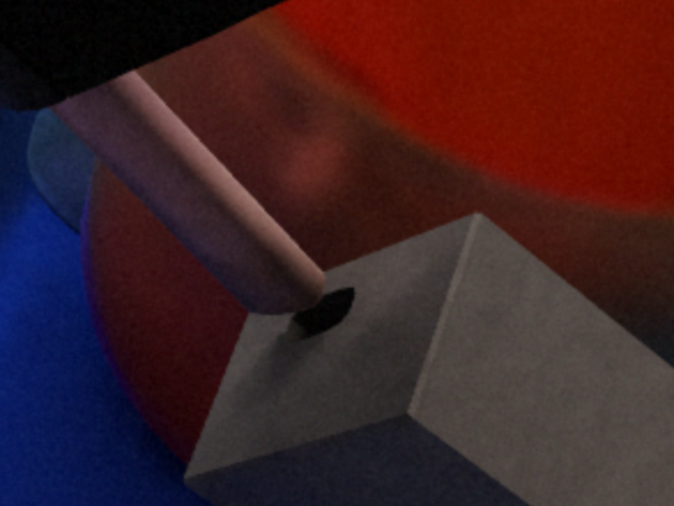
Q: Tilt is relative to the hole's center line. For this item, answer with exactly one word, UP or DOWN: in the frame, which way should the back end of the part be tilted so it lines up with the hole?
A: DOWN
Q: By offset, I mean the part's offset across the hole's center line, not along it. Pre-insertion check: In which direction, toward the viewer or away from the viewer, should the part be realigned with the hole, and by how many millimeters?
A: Toward the viewer, 1.6 mm
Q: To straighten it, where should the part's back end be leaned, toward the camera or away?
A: It should be leaned away from the camera.
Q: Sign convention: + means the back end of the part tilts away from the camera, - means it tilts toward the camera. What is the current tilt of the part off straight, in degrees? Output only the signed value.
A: -9
